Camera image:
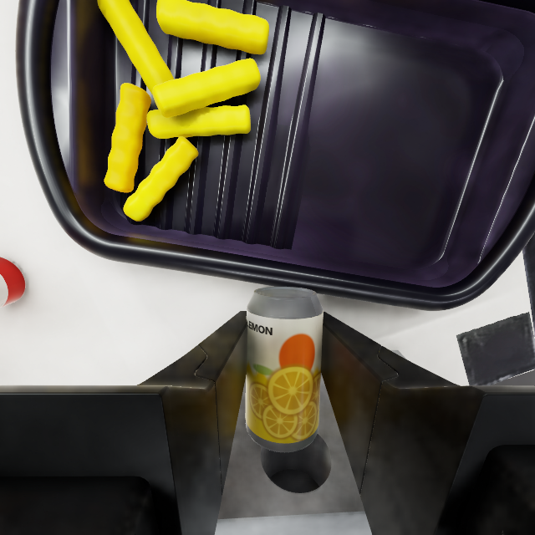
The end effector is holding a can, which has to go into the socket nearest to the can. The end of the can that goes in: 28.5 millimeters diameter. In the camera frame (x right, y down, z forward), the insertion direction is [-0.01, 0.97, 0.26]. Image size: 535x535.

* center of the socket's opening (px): (295, 453)
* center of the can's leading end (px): (281, 425)
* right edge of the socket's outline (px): (331, 458)
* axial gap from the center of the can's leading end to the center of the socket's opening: 16.7 mm
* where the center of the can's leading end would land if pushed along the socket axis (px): (280, 458)
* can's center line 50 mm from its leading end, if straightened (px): (284, 306)
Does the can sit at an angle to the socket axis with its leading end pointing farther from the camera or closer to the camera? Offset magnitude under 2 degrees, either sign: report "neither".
closer
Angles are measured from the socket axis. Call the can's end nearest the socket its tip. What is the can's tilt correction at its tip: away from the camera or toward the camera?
The tip needs 10° away from the camera.
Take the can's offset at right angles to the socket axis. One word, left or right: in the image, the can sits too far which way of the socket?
left
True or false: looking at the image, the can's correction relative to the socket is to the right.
True
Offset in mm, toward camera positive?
2.5 mm
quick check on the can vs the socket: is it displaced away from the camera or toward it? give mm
toward the camera, 2.5 mm
